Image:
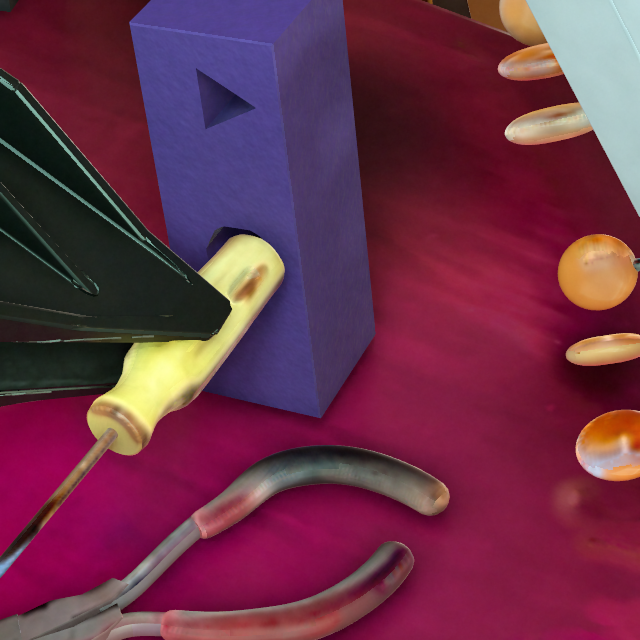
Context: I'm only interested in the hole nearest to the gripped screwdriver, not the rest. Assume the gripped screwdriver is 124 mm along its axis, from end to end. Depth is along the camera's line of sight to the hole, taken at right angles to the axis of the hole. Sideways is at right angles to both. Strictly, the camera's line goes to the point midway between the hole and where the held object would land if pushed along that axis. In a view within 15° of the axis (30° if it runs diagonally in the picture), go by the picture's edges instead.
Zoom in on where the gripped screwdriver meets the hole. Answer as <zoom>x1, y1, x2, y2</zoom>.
<zoom>20, 90, 350, 420</zoom>
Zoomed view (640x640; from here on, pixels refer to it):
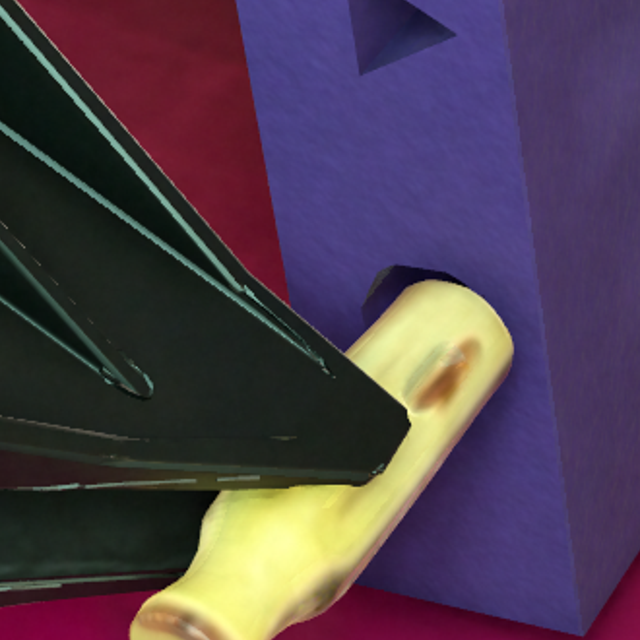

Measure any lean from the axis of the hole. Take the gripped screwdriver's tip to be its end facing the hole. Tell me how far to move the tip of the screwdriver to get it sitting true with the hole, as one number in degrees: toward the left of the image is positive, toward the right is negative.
2°

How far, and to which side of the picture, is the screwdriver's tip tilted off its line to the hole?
2° to the right

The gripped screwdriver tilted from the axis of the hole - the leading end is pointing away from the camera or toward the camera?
toward

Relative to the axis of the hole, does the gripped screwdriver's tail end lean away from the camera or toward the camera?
away

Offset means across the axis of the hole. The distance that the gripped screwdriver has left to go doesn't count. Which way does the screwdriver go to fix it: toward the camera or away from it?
Away from the camera, 5 mm.

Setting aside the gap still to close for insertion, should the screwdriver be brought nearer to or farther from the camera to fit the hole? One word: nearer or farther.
farther
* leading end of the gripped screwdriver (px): x=460, y=327
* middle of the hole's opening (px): x=432, y=329
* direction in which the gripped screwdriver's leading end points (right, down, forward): [0.48, -0.62, 0.62]
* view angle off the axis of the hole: 46°
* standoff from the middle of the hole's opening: 2 mm
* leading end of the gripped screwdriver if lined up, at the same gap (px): x=426, y=336
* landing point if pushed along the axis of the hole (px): x=466, y=320
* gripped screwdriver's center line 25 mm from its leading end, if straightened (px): x=373, y=442
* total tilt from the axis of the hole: 5°
